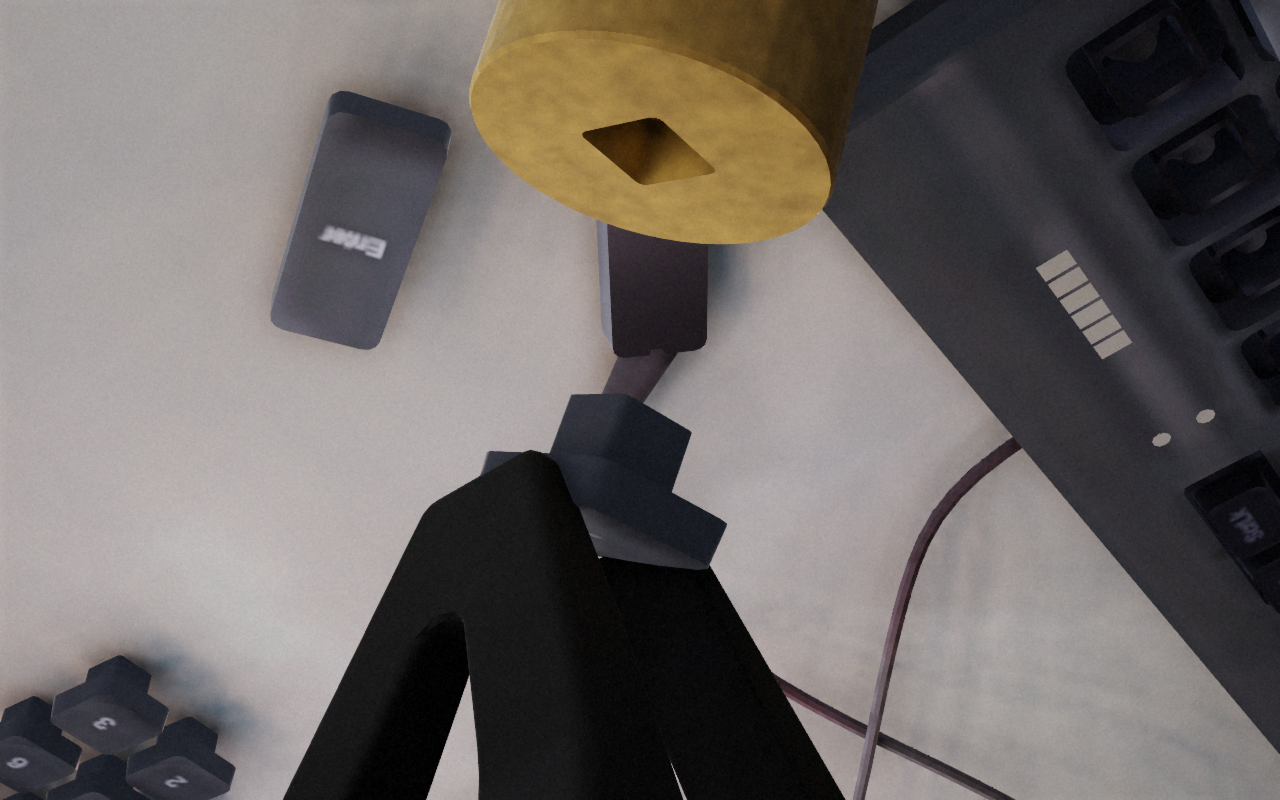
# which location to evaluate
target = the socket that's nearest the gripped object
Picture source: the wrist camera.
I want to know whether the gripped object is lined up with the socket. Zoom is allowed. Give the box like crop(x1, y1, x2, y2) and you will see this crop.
crop(240, 0, 920, 680)
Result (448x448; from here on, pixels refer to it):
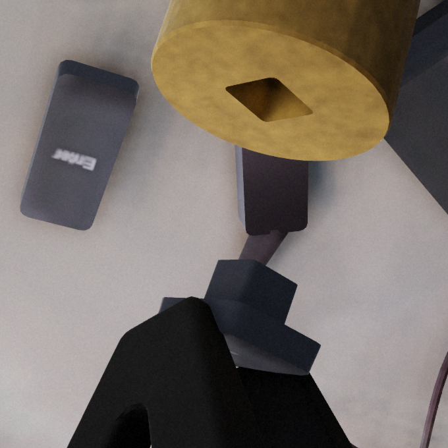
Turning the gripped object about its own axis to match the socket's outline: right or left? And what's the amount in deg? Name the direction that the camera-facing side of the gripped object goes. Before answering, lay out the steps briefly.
Across its leading end, its midline runs from (234, 259) to (279, 285)
Matched to the socket, that would run from (237, 259) to (276, 285)
So it's rolled about 8° left
Final answer: right, 8°
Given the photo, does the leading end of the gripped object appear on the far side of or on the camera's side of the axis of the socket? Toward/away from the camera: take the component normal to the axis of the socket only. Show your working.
Leading end at (257, 272), socket at (269, 100)
Gap along the axis ≈ 24.0 mm
Pushed straight in, it lands at (299, 120)
Its miss has a component of 10.9 px away from the camera
Scale that way ≈ 3.39 px/mm
Offset = 10.9 / 3.39 = 3.2 mm
Final answer: far side
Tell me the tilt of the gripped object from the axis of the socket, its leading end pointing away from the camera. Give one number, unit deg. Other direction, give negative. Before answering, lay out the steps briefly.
Leading end at (257, 272)
10 mm back along its center line: (233, 341)
If it were straight, that would be at (238, 341)
The difference has a component of 1.2 px away from the camera
At about 1.85 px/mm, that's 1.2 / 1.85 = 0.6 mm
Its back end leans asin(0.6 / 10) = 3° that way, so its leading end points towards the camera
Final answer: -3
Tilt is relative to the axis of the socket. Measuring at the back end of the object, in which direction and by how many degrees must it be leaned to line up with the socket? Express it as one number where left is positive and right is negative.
-4°
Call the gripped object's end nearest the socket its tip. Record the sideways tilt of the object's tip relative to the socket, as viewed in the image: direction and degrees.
Right, 4°
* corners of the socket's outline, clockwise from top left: (222, 87), (274, 76), (315, 113), (264, 122)
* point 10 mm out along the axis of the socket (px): (251, 162)
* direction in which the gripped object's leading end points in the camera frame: [0.32, -0.91, 0.27]
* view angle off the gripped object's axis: 75°
